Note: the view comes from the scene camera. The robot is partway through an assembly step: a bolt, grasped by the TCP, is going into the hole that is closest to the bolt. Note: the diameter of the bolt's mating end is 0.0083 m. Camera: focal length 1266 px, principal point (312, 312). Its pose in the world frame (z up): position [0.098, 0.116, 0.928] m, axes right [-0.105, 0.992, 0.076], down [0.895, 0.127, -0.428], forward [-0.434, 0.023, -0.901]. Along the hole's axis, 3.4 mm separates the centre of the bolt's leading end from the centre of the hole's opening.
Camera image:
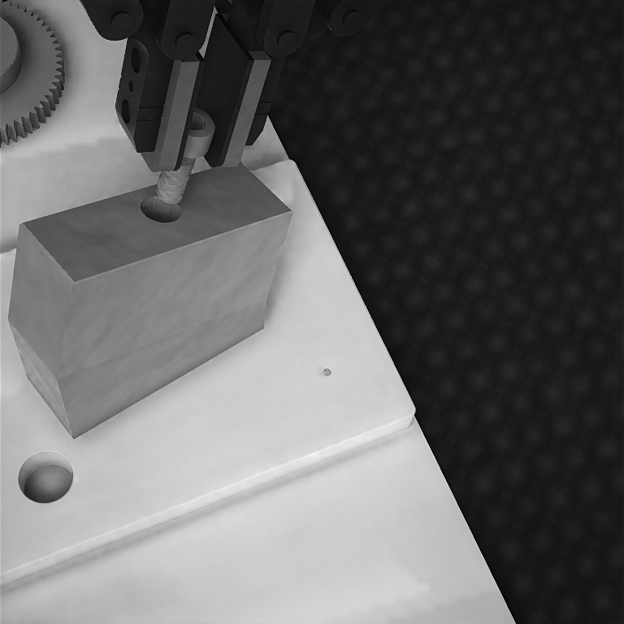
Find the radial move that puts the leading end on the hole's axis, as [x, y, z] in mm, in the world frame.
[3.3, -1.1, 1.6]
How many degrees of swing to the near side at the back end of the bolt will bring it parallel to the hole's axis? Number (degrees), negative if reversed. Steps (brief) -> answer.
If it were straight, the bolt would be seen about 53° from end-on
It's seen about 47° from end-on
Its back end leans 53 - 47 = 6° to the near side, so its leading end points to the far side
=> -6
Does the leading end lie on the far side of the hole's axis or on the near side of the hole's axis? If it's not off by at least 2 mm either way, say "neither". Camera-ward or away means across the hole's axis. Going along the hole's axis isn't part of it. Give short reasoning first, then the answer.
Leading end at (168, 193), hole at (161, 209)
Gap along the axis ≈ 3.4 mm
Pushed straight in, it lands at (166, 202)
Its miss has a component of 7.6 px to the far side
Scale that way ≈ 2.12 px/mm
Offset = 7.6 / 2.12 = 3.6 mm
=> Far side
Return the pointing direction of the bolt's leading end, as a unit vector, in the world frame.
[0.29, -0.21, -0.93]
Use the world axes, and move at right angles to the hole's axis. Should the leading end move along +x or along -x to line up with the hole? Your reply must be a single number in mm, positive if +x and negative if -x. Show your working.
Move right ≈ -1.2 mm, along [0.03, 0.99, -0.13]
Move to the far side ≈ -3.6 mm, along [-0.92, -0.03, -0.39]
x: -1.2 × 0.03 + -3.6 × -0.92 = 3.3 mm
=> 3.3
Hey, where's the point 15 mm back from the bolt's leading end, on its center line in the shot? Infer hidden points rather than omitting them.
(181, 156)
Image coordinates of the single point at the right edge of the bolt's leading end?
(182, 197)
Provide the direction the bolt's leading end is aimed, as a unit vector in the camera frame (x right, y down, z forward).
[-0.31, 0.63, 0.71]
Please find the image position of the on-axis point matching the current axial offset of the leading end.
(163, 200)
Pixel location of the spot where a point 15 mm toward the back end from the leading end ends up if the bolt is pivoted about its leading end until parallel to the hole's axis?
(177, 152)
